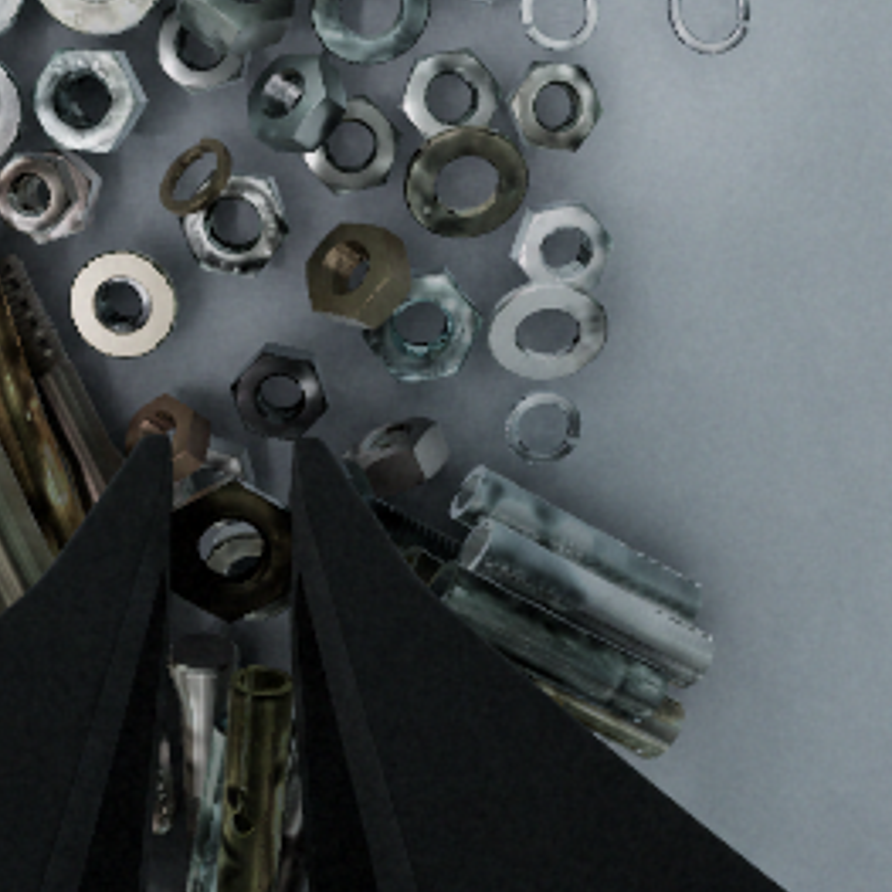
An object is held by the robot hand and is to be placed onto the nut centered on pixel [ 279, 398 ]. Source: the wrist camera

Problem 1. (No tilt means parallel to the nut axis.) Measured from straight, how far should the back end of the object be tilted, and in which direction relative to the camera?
19°, away from the camera

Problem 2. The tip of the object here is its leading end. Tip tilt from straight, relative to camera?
19° away from the camera.

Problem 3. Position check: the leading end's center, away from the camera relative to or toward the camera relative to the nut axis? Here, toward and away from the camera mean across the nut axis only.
away
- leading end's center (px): (230, 543)
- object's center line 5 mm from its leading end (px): (231, 550)
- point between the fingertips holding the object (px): (232, 474)
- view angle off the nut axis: 19°
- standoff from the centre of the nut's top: 26.8 mm
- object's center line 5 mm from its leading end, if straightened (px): (224, 562)
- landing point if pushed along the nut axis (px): (255, 460)
